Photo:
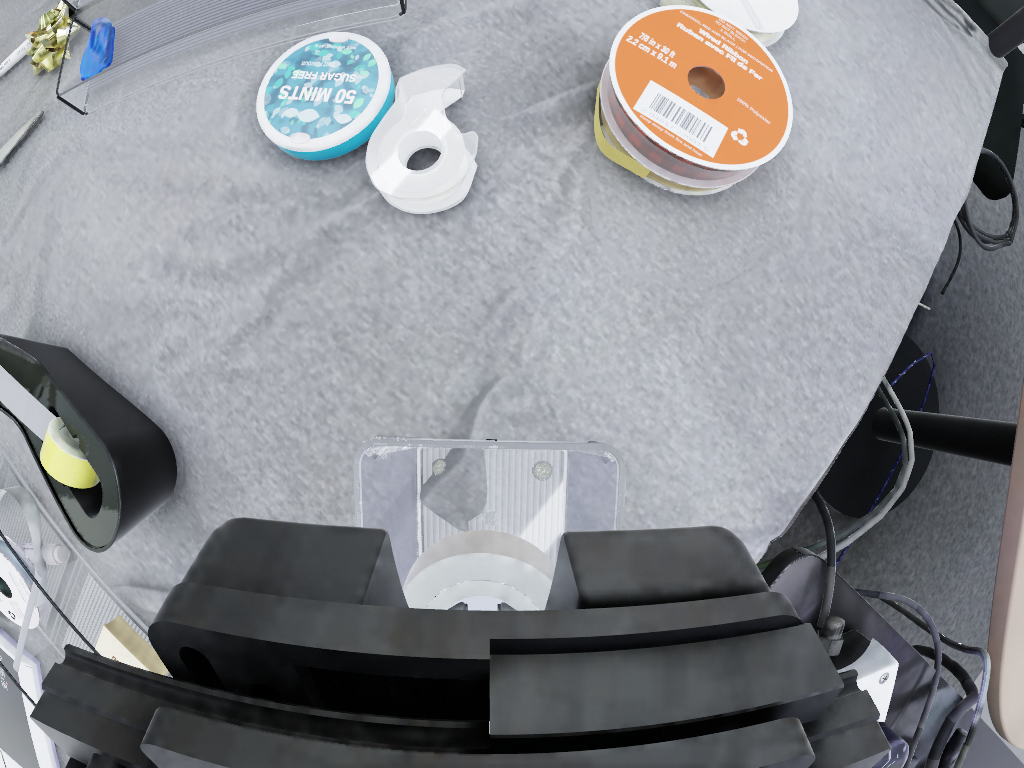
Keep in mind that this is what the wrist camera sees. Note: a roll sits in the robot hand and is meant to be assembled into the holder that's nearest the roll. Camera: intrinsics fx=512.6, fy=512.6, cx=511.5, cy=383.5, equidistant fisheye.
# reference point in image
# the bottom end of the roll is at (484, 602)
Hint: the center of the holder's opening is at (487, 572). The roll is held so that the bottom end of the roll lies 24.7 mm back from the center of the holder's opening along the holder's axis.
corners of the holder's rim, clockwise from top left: (358, 444), (620, 449), (603, 674), (371, 669)
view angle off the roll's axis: 30°
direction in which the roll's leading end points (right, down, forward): [-0.01, -0.10, 0.99]
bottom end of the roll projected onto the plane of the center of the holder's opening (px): (486, 574)

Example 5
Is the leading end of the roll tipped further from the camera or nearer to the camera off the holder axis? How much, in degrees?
nearer, 4°

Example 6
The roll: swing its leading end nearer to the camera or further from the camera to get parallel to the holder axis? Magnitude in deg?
further, 4°

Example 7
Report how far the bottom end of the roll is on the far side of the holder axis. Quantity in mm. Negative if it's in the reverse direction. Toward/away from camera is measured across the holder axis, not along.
0.5
